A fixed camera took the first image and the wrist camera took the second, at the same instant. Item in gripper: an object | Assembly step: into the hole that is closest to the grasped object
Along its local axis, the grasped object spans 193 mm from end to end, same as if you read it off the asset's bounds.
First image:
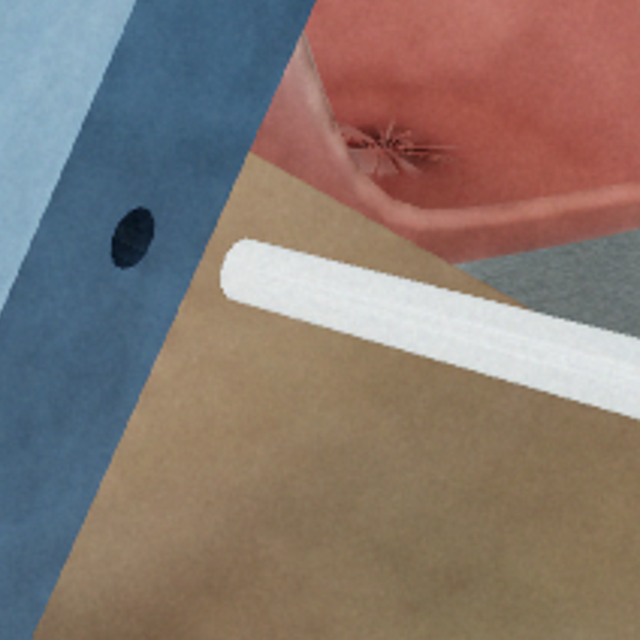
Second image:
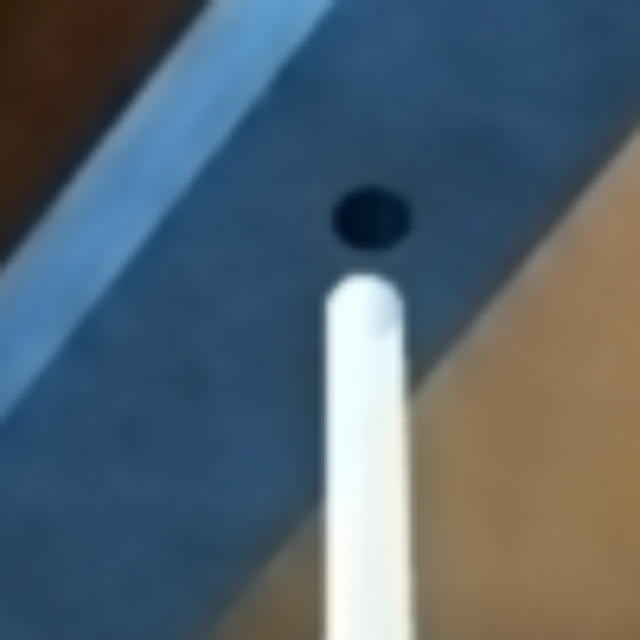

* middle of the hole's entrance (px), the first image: [132, 238]
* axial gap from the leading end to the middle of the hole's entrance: 14.6 mm
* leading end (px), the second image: [365, 309]
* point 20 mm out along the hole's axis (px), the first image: [289, 308]
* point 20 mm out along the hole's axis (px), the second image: [375, 376]
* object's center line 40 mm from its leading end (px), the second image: [368, 604]
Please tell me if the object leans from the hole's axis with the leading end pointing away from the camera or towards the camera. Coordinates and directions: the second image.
away
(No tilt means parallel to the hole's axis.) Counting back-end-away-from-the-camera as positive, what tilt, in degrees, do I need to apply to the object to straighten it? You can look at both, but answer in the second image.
8 degrees
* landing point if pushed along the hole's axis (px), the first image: [128, 220]
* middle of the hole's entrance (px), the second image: [371, 220]
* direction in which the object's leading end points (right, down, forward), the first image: [-0.69, -0.24, 0.68]
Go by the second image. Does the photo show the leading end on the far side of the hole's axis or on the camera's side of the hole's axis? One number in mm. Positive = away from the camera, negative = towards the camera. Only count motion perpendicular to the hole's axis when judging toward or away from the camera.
-2.3
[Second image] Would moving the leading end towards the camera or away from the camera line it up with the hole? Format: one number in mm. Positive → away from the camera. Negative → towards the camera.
2.3
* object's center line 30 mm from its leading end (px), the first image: [529, 348]
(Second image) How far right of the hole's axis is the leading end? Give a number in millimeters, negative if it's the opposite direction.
-0.7
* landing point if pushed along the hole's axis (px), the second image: [362, 197]
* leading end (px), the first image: [241, 269]
